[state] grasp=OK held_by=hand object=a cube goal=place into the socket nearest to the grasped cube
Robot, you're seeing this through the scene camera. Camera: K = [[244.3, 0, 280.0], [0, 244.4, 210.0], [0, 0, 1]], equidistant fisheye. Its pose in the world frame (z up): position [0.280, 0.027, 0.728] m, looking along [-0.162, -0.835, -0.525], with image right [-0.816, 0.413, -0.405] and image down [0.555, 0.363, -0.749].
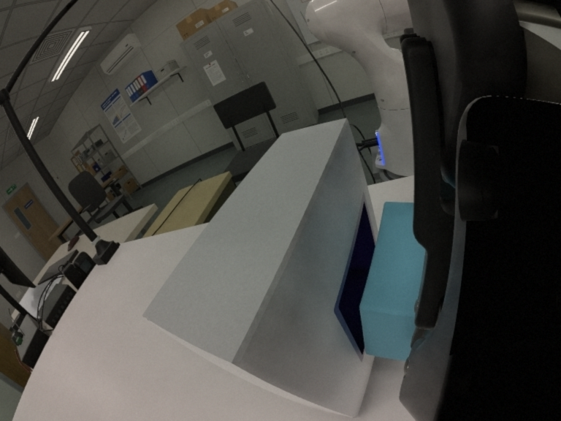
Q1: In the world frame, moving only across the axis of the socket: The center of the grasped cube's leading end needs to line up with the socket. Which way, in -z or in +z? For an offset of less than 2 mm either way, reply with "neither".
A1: neither
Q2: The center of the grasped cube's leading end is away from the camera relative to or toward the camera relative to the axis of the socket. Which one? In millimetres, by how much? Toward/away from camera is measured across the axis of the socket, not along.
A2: Hard to tell from this view: somewhere between 2.0 mm toward and 8.0 mm away. I'd look again from closer, or from another side.
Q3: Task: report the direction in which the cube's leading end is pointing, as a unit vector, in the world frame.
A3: [0.59, -0.80, 0.10]
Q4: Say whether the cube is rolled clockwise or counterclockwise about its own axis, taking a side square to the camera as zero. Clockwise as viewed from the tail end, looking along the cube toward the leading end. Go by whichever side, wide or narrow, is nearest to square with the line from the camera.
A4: Clockwise
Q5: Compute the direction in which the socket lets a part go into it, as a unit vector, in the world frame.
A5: [0.63, -0.78, 0.00]
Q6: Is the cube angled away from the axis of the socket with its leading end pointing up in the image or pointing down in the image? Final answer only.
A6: Up
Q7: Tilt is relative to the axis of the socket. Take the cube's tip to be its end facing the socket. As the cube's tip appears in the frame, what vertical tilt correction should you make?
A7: Tip tilted down
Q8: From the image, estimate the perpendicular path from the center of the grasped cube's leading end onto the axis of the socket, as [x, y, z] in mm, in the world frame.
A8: [-0.2, -0.2, -0.5]
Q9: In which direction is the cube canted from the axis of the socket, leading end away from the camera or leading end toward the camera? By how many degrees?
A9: Toward, 3.3 degrees
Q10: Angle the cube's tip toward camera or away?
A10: away
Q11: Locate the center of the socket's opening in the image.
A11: (366, 283)
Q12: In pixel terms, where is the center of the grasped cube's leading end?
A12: (377, 283)
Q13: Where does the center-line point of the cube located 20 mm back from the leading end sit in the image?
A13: (414, 287)
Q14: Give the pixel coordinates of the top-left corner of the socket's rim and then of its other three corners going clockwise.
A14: (364, 200), (380, 270), (362, 355), (337, 306)
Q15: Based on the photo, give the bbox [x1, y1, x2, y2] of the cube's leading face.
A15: [358, 200, 386, 354]
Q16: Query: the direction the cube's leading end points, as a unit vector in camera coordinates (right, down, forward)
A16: [-0.85, -0.04, 0.52]
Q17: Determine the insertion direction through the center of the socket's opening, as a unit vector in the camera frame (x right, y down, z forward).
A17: [-0.84, 0.07, 0.55]
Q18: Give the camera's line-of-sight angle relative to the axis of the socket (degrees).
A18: 76.9 degrees
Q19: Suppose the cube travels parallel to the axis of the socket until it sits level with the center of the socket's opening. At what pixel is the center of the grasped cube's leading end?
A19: (365, 283)
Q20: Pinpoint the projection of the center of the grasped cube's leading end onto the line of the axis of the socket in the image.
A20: (377, 283)
